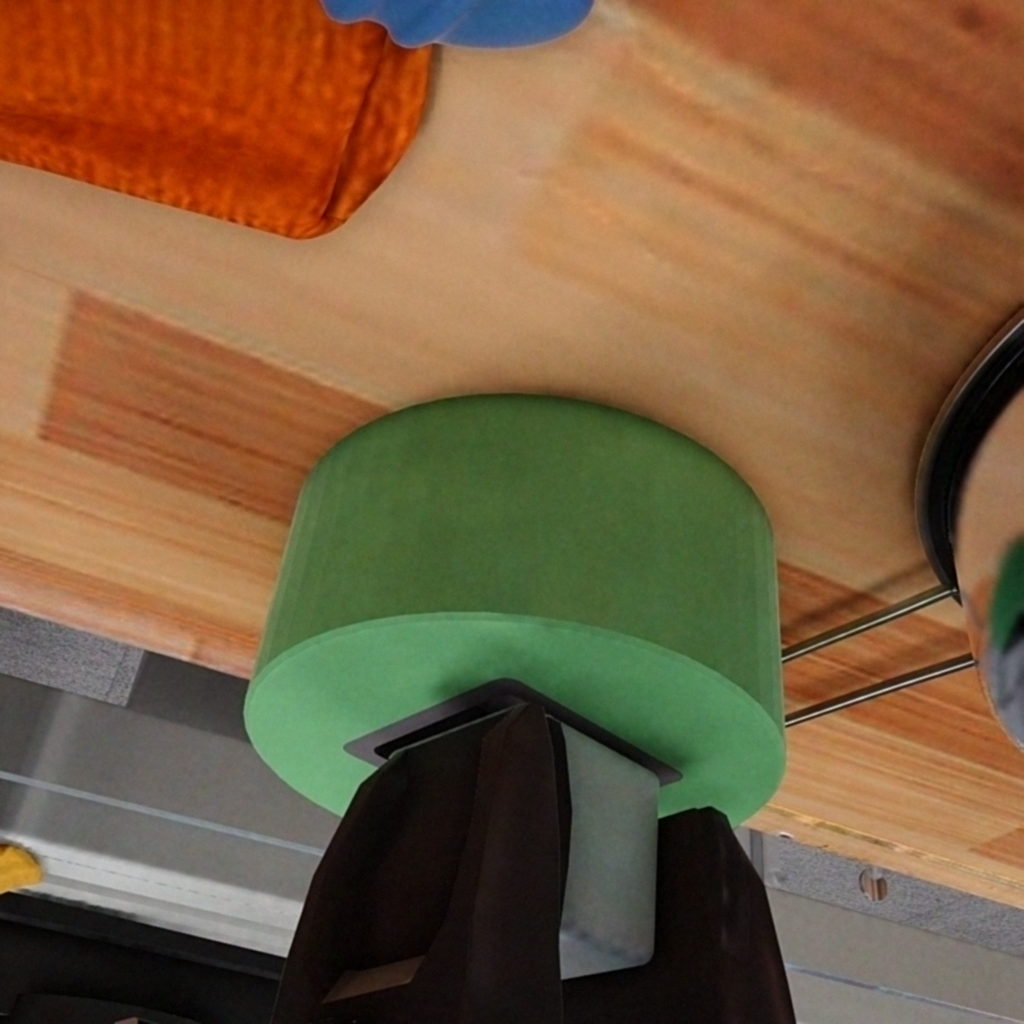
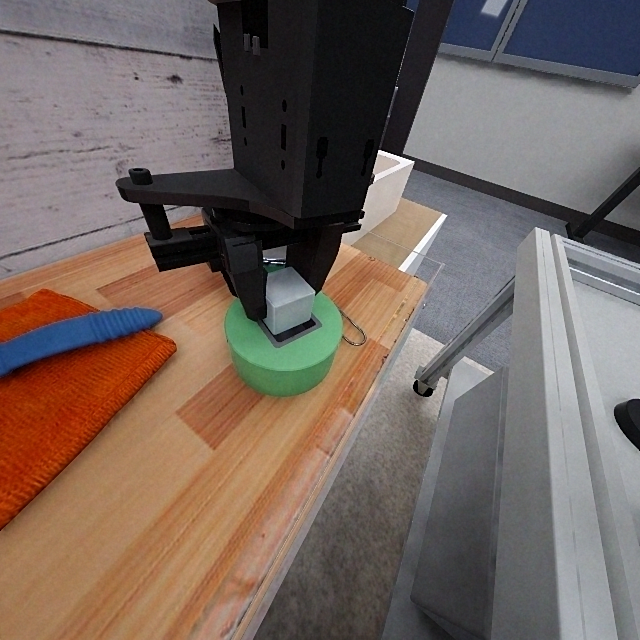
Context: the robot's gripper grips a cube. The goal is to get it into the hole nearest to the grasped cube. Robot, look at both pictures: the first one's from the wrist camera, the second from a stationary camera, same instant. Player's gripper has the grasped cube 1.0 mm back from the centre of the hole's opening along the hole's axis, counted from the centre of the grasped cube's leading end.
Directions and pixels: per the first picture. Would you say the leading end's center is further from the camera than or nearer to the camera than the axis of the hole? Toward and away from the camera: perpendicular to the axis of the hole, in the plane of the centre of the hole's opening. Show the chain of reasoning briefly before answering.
The first picture: leading end at (523, 760), hole at (511, 762)
The second picture: leading end at (282, 314), hole at (286, 318)
Let g be the gap along the axis, d the offset away from the first picture's camera, and s the offset to the right in the first picture
s ≈ 1.6 mm
In the first picture it looks -0.4 mm out along the axis: 0.91 g + 0.42 d = -0.4
In the second picture it looks -2.6 mm across the axis (right is positive): 0.97 d + 0.24 s = -2.6
Solving: g = 1.0 mm, d = -3.1 mm
So: Nearer
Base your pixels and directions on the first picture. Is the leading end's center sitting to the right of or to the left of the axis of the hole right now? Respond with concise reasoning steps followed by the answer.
Leading end at (523, 760), hole at (511, 762)
Gap along the axis ≈ 1.0 mm
Pushed straight in, it lands at (524, 753)
Its miss has a component of 12.6 px to the right
Scale that way ≈ 7.89 px/mm
Offset = 12.6 / 7.89 = 1.6 mm
So: Right
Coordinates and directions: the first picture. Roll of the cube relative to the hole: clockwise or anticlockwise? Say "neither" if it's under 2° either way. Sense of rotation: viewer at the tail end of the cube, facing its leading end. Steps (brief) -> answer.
Across its leading end, its midline runs from (451, 723) to (590, 794)
Matched to the hole, that would run from (450, 723) to (591, 794)
So it's rolled about 1° clockwise
So: neither
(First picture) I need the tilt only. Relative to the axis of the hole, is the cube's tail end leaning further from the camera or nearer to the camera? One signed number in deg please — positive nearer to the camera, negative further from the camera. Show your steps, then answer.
Leading end at (523, 760)
10 mm back along its center line: (516, 837)
If it were straight, that would be at (516, 837)
The difference has a component of 0.7 px further from the camera
At about 3.19 px/mm, that's 0.7 / 3.19 = 0.2 mm
Its tail end leans asin(0.2 / 10) = 1° that way, so its leading end points nearer to the camera
So: -1
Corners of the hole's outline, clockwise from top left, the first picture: (367, 750), (508, 691), (657, 774), (512, 820)
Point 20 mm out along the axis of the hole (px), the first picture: (494, 919)
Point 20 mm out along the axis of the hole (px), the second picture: (287, 293)
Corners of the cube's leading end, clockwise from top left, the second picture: (252, 307), (289, 294), (311, 320), (273, 337)
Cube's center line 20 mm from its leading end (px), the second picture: (283, 288)
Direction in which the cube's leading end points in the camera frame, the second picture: [-0.17, 0.65, 0.74]
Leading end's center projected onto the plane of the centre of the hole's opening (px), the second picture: (282, 315)
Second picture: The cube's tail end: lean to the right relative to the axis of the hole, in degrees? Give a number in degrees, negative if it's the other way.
1
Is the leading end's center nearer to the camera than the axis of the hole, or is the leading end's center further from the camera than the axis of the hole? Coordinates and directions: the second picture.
Further
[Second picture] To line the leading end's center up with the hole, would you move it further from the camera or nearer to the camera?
Nearer
